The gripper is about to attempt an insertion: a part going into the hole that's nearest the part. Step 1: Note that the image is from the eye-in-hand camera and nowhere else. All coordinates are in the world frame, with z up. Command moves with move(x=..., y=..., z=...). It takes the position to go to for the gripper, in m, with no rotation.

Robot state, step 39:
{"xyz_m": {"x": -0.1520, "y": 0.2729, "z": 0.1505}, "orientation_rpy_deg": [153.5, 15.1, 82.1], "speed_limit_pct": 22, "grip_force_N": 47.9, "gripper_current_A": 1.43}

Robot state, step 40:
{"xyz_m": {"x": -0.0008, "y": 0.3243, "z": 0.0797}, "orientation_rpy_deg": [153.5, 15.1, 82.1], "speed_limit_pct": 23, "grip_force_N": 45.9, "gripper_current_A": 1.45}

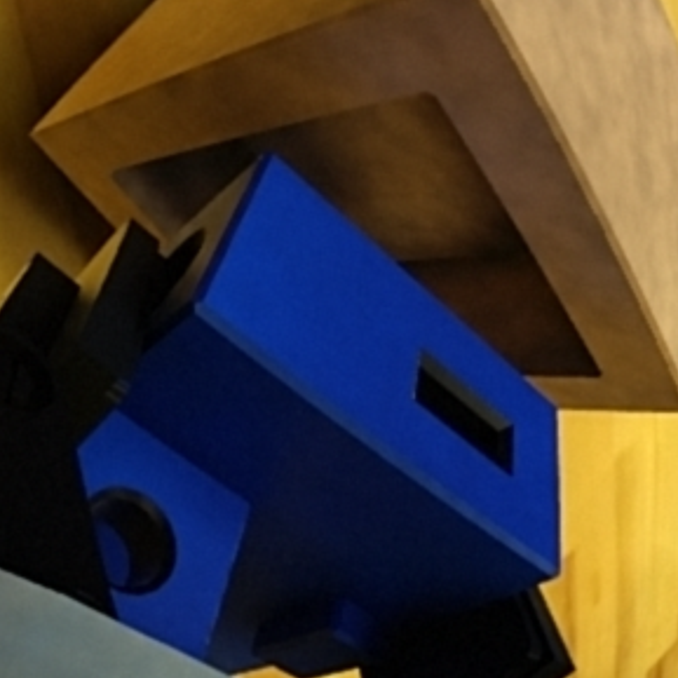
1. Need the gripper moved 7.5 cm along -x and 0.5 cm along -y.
move(x=-0.0758, y=0.3193, z=0.0797)
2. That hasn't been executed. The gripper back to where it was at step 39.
move(x=-0.1520, y=0.2729, z=0.1505)
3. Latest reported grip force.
45.9 N
